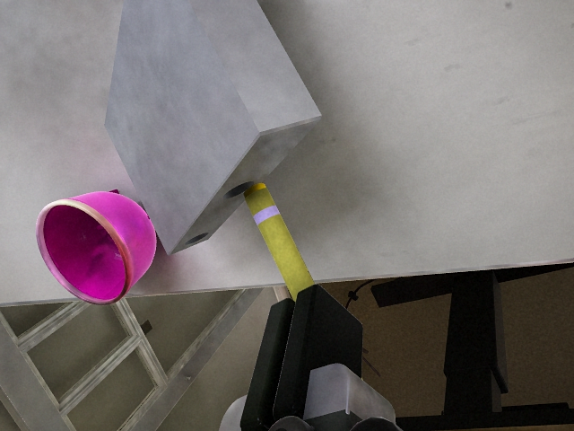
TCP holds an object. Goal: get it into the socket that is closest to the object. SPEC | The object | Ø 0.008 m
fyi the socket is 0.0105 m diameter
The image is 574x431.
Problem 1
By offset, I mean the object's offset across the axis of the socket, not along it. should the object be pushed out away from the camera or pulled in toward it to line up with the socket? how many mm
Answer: pulled in toward the camera, 4.9 mm
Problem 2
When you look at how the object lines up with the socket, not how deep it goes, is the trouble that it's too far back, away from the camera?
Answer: Yes
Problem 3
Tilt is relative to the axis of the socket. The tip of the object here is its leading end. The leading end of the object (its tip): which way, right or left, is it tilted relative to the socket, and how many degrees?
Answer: Right, 2°
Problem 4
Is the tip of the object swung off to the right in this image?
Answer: Yes.
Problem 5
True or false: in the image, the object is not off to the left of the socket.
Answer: True
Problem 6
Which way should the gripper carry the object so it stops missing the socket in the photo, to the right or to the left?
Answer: It should carry it to the left.
